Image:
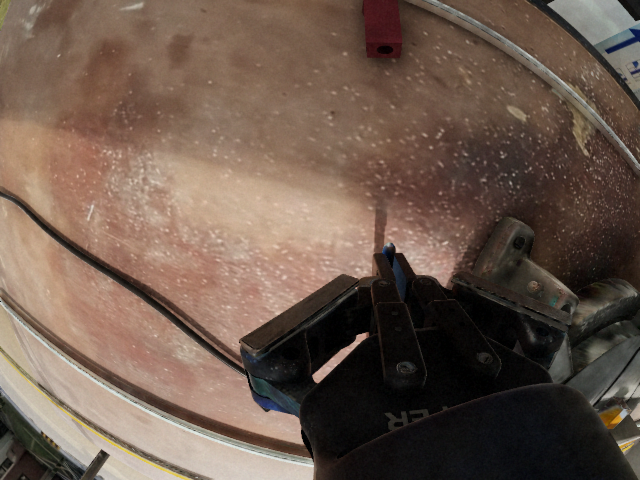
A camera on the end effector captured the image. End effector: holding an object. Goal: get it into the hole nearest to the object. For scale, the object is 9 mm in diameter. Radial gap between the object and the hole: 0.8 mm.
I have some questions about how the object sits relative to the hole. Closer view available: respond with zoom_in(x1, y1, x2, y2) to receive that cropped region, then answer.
zoom_in(220, 0, 590, 370)
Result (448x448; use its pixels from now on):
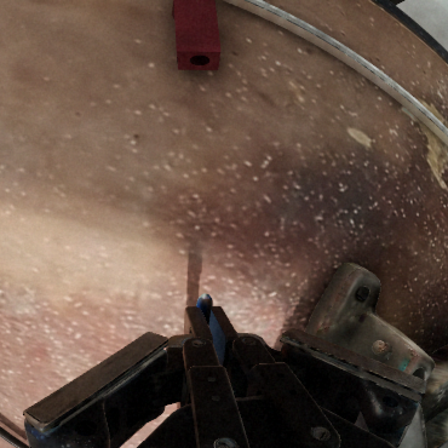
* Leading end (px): [205, 296]
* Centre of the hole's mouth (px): [199, 60]
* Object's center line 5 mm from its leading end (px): [204, 304]
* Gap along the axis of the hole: 124.9 mm
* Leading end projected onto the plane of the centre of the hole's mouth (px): [203, 60]
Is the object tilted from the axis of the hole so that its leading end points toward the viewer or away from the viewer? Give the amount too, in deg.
28° toward
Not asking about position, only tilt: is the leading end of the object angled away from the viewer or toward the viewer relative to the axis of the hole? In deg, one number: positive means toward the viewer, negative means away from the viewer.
+28
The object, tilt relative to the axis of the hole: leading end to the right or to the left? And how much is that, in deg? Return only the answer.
4° right
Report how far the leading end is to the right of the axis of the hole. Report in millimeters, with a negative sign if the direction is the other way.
+2.1
